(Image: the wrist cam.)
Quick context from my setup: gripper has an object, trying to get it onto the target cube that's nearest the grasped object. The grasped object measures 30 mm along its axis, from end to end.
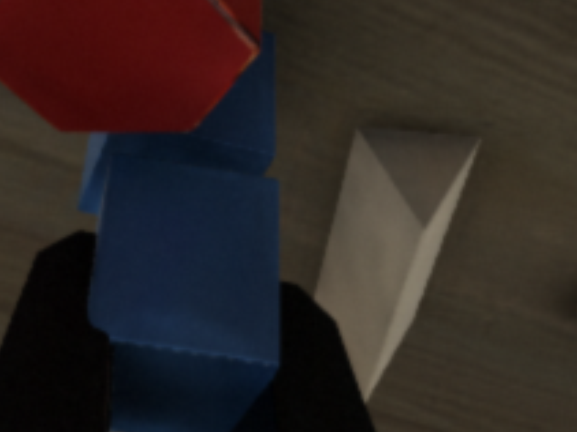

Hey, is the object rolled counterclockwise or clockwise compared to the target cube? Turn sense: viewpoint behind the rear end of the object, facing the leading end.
Counterclockwise

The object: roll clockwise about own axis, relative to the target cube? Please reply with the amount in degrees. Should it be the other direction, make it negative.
-7

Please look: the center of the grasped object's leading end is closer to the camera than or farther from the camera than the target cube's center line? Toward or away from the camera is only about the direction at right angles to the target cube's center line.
Closer

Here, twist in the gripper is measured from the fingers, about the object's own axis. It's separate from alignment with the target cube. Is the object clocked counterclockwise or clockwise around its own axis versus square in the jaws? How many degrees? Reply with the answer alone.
7° counterclockwise

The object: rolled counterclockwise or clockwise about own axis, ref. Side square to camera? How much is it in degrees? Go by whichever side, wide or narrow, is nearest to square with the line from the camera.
7° clockwise

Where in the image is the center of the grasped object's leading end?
(181, 213)

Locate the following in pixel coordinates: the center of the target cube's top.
(172, 184)

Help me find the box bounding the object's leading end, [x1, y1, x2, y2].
[91, 149, 281, 270]

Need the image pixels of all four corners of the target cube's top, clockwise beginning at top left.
(113, 116), (277, 155), (223, 244), (75, 211)

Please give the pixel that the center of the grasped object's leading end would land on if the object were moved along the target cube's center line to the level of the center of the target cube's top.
(186, 155)
